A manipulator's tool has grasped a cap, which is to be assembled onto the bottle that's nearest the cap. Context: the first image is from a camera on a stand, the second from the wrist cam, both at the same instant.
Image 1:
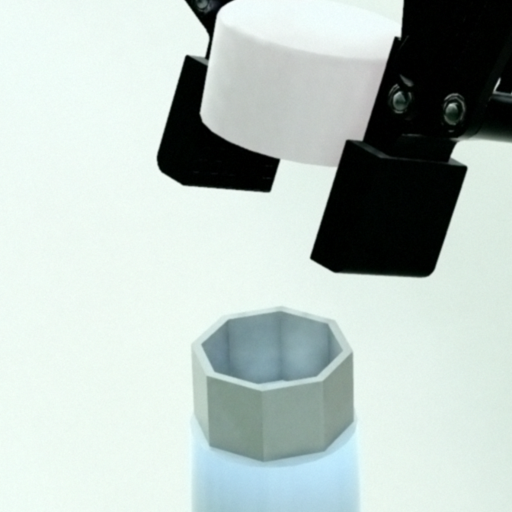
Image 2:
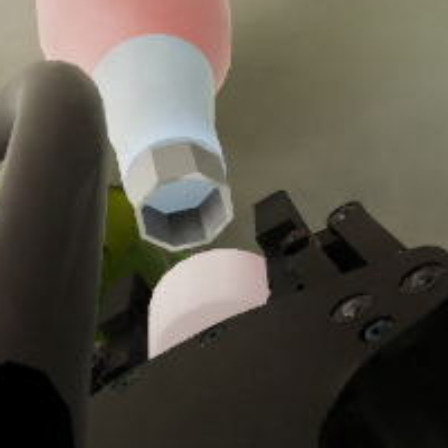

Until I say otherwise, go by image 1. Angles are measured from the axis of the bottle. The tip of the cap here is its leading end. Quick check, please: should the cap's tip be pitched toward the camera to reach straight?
No
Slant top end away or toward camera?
toward
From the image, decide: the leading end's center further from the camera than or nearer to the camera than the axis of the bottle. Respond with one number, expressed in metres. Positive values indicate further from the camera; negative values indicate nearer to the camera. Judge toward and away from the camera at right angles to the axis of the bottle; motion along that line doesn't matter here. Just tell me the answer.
-0.0008
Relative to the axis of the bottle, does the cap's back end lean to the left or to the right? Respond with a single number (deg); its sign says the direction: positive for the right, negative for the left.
11
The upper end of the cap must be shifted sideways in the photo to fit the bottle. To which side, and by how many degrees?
Left, 11°
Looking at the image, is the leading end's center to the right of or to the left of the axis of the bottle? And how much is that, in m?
right, 0.0053 m
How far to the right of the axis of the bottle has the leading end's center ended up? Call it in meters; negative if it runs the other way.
0.0053
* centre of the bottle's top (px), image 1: (272, 347)
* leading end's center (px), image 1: (302, 130)
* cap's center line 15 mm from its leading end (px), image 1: (319, 32)
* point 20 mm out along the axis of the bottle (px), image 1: (268, 232)
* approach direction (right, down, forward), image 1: [0.00, 0.86, 0.52]
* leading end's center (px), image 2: (223, 312)
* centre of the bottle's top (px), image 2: (185, 213)
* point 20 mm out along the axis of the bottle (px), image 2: (200, 271)
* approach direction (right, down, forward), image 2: [-0.22, -0.62, 0.75]
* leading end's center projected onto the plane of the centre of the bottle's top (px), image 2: (191, 196)
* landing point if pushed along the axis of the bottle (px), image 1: (306, 349)
